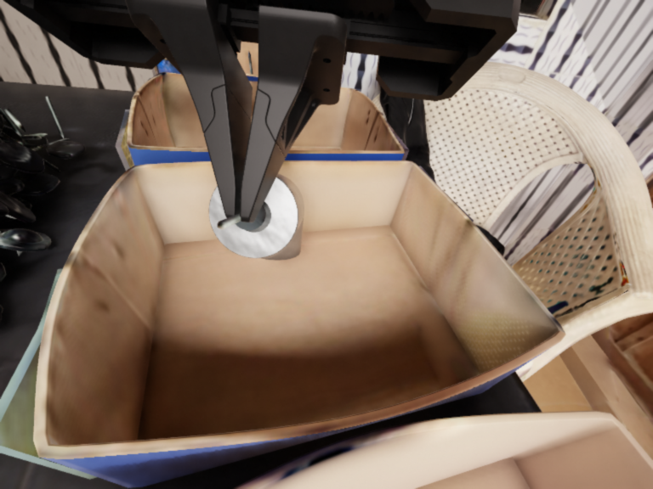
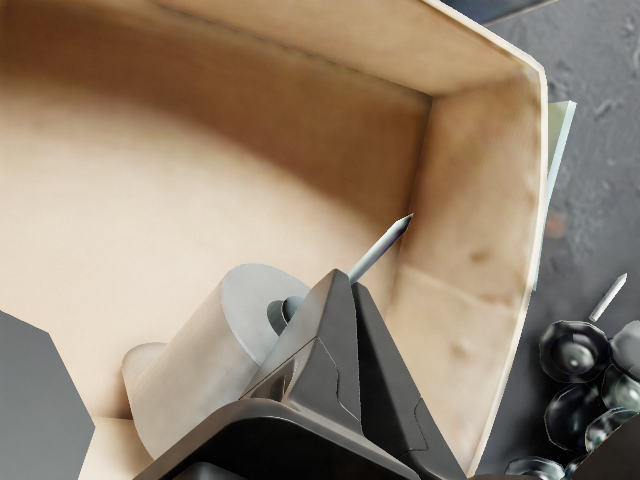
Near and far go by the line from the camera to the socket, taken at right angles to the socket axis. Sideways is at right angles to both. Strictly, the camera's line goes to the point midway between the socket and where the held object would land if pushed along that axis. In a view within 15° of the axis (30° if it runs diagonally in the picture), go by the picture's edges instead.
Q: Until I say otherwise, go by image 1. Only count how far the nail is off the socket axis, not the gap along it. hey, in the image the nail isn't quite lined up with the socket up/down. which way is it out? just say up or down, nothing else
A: up
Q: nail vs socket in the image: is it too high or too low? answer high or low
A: high
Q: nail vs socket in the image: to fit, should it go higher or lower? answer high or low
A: low
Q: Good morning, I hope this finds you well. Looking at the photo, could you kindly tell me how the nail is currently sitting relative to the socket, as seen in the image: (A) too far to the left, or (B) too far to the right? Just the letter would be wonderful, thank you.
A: A
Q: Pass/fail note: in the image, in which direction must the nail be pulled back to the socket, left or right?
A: Right
